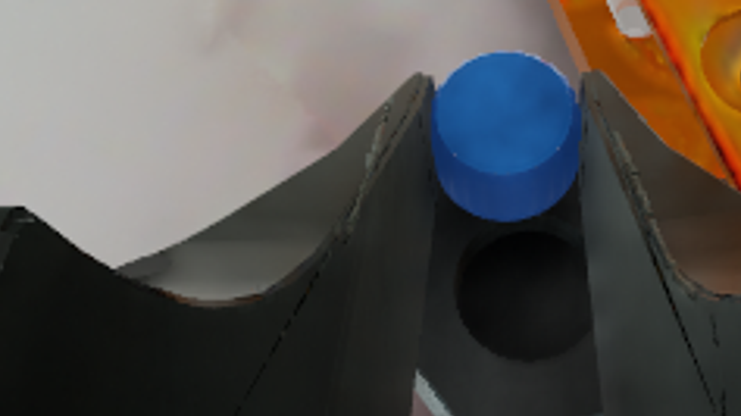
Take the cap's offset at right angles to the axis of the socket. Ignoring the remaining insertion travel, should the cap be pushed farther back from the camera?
No.
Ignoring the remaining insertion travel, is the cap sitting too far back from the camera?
Yes.
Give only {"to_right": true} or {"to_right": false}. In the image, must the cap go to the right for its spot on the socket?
{"to_right": true}
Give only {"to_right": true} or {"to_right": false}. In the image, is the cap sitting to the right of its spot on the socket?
{"to_right": false}
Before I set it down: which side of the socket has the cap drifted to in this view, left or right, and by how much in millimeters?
Left, 2.0 millimeters
